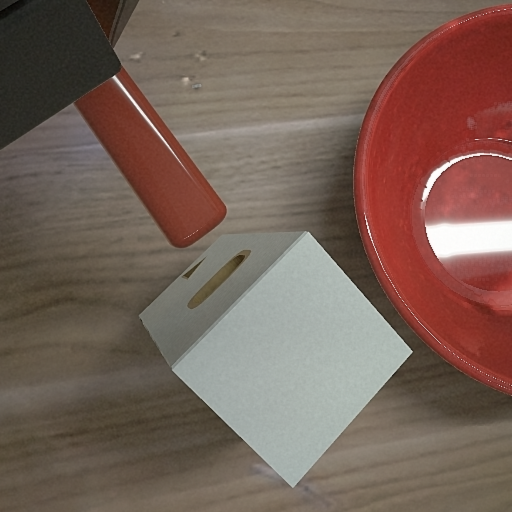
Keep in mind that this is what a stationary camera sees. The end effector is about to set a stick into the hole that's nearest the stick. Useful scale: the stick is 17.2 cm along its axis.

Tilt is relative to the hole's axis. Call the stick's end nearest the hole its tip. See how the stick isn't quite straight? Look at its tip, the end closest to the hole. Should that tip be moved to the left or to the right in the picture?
Right
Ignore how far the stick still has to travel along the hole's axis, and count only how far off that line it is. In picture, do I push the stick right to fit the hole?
No
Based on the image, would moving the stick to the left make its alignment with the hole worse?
No
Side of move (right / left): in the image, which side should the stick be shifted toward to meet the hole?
Left
